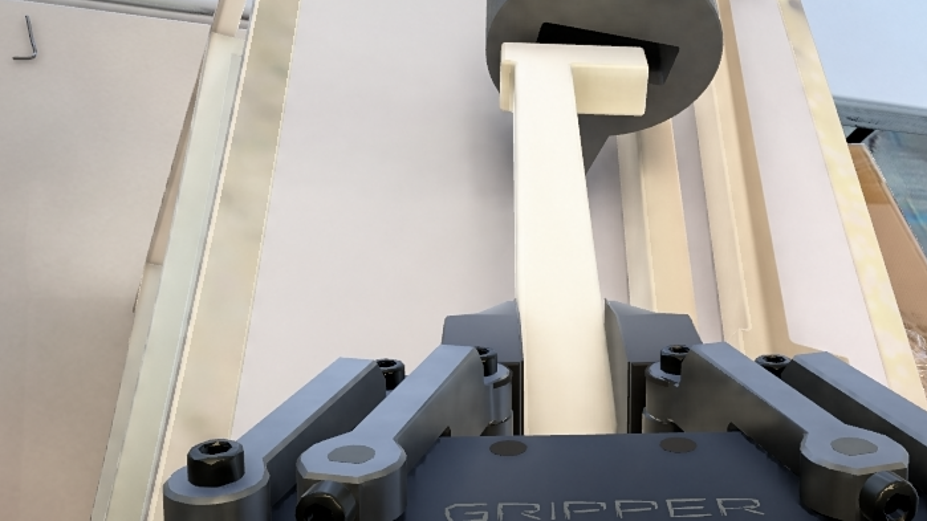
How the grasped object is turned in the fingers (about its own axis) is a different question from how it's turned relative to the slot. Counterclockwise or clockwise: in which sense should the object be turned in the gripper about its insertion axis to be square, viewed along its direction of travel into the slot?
Counterclockwise

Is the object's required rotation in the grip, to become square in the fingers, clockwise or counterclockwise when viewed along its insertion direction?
Counterclockwise

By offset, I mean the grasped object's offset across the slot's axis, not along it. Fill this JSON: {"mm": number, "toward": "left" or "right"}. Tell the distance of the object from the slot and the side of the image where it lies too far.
{"mm": 10.4, "toward": "left"}

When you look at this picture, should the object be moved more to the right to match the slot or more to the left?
right

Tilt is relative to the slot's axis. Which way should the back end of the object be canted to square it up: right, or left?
It should be canted left.

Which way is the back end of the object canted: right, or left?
It's canted right.

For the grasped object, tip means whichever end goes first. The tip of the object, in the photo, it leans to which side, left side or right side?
left

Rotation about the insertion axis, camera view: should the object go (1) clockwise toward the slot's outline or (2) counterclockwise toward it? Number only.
1

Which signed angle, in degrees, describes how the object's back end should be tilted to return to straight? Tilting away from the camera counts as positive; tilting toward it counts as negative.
+20°
